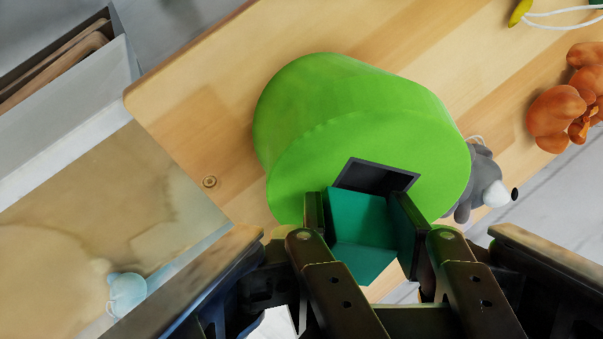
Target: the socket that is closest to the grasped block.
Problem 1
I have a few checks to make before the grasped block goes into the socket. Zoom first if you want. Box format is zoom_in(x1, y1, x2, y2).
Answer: zoom_in(270, 119, 490, 339)
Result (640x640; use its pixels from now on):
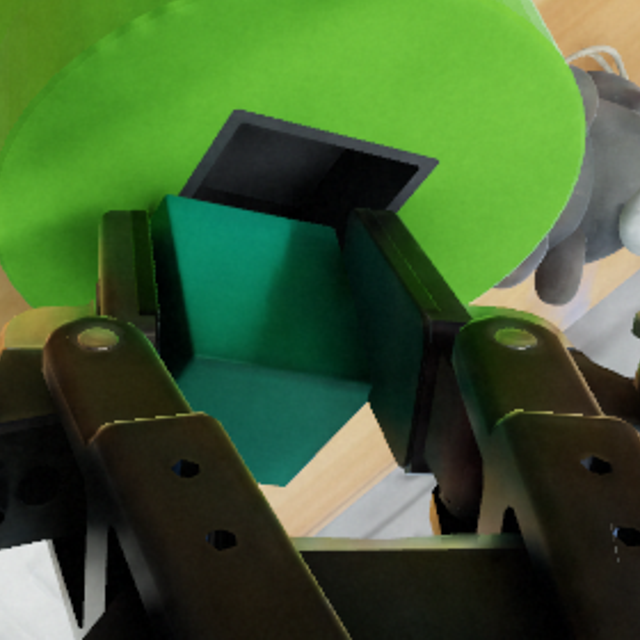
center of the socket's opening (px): (284, 211)
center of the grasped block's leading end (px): (211, 267)
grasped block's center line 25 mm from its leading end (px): (239, 403)
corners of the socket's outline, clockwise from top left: (241, 121), (421, 166), (320, 286), (155, 252)
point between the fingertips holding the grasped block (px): (237, 258)
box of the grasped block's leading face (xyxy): [94, 191, 335, 333]
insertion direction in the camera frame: [-0.06, -0.71, 0.70]
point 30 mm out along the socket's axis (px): (325, 377)
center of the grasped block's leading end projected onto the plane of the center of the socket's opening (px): (210, 259)
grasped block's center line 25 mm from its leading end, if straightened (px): (235, 404)
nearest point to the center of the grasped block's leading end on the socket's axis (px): (286, 219)
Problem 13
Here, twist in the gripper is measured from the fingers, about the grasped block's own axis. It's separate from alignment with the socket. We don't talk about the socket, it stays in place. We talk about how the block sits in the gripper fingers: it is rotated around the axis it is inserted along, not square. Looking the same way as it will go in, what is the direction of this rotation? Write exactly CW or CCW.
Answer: CW
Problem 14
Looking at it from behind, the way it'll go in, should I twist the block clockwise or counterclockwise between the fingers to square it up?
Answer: counterclockwise
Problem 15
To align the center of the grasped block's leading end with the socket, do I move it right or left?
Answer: right
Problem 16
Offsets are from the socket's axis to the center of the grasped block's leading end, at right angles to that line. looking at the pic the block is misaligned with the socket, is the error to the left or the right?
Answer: to the left
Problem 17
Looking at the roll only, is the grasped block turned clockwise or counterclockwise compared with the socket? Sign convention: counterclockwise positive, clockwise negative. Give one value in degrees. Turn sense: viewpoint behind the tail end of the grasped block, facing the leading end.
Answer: 0
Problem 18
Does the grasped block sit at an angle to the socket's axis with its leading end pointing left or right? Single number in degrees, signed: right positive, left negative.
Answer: -1
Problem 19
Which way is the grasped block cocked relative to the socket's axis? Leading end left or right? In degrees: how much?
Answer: left, 1°
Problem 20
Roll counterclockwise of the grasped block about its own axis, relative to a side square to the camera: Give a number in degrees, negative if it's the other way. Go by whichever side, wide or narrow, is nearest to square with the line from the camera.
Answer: -32
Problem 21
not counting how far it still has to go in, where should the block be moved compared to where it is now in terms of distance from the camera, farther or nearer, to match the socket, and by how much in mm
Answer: nearer, 8.3 mm
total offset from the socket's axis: 15.4 mm
